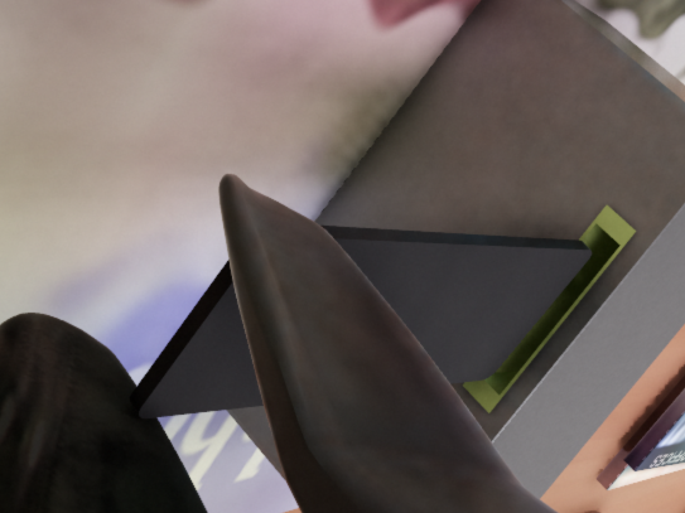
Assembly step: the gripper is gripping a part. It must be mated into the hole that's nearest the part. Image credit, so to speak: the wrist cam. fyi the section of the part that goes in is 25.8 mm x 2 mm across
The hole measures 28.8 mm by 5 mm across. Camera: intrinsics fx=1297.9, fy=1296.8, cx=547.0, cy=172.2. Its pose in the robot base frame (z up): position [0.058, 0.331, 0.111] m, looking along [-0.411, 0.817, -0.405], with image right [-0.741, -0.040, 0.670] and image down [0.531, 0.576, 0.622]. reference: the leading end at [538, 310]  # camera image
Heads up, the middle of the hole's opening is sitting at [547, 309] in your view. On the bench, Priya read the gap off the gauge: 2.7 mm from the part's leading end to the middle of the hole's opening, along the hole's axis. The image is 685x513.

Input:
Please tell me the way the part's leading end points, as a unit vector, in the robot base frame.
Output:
[-0.69, 0.72, 0.04]
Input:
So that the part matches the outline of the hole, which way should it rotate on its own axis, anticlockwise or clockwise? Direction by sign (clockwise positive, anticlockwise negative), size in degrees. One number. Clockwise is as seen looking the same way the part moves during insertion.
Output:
-3
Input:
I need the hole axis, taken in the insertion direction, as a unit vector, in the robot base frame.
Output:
[-0.60, 0.80, 0.00]
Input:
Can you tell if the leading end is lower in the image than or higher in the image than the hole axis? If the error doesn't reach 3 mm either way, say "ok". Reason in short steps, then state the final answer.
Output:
Leading end at [538, 310], hole at [547, 309]
Gap along the axis ≈ 2.7 mm
Pushed straight in, it lands at [546, 311]
Its miss has a component of 1.7 px toward the bottom of the picture
Scale that way ≈ 6.88 px/mm
Offset = 1.7 / 6.88 = 0.2 mm
So: ok
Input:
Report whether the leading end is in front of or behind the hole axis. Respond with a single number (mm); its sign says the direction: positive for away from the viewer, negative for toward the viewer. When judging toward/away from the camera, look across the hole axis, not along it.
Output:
0.1
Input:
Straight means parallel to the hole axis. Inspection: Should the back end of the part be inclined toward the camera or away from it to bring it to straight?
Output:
The back end should be inclined 6° toward the camera.
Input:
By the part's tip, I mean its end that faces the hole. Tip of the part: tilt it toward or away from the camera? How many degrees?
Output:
Away, 6°
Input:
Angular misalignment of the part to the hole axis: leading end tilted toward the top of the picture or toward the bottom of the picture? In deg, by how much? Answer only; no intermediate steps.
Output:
4° up
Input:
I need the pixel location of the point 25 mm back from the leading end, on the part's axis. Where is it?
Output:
[437, 314]
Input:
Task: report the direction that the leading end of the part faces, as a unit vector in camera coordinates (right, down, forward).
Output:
[0.51, 0.07, 0.86]
